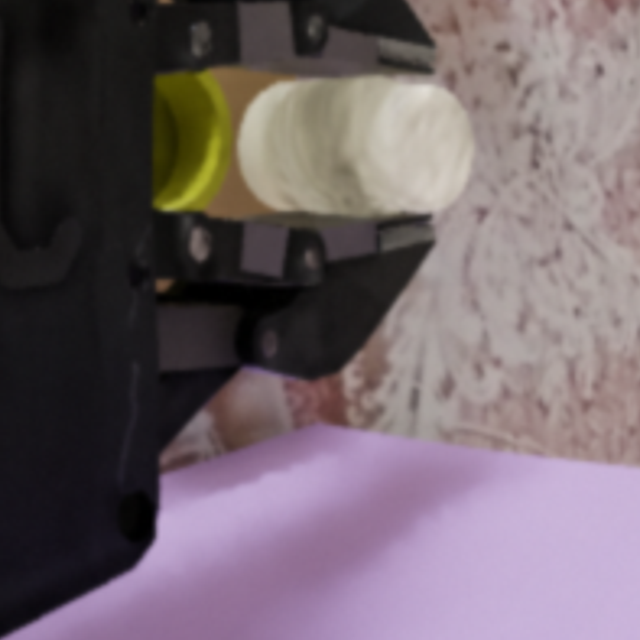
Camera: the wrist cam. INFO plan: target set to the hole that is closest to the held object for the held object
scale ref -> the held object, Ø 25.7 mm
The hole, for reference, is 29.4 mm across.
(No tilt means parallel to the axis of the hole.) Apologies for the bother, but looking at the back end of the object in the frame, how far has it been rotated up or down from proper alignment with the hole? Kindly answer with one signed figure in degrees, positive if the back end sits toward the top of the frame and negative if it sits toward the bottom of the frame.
-4°
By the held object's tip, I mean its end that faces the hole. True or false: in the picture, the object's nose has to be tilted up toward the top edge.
False
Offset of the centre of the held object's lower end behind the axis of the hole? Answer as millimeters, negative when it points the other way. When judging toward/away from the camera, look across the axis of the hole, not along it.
22
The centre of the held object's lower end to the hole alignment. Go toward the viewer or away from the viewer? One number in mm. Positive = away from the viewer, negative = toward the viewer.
-22
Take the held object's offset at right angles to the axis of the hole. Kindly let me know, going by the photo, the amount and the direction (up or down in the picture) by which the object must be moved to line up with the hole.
Up, 6 mm
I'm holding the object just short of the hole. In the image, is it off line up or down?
down
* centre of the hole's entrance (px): (160, 134)
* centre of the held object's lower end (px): (286, 146)
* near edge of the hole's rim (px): (95, 142)
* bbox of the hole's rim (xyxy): [95, 59, 219, 210]
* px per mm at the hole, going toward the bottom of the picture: 5.2
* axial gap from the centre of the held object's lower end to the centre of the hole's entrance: 13 mm
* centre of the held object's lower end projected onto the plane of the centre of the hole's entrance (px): (251, 150)
